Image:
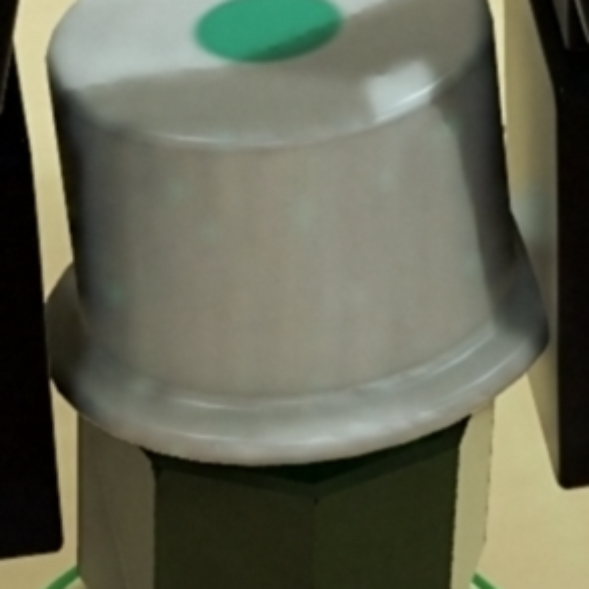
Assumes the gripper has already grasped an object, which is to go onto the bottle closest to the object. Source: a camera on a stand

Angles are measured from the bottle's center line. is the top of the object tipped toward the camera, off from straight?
no
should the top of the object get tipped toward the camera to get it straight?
yes
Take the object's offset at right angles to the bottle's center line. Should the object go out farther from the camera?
Yes
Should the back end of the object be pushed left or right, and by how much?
Right, 8°
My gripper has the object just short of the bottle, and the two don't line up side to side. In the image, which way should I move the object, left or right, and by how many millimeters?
Left, 0.7 mm
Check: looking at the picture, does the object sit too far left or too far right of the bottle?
Too far right
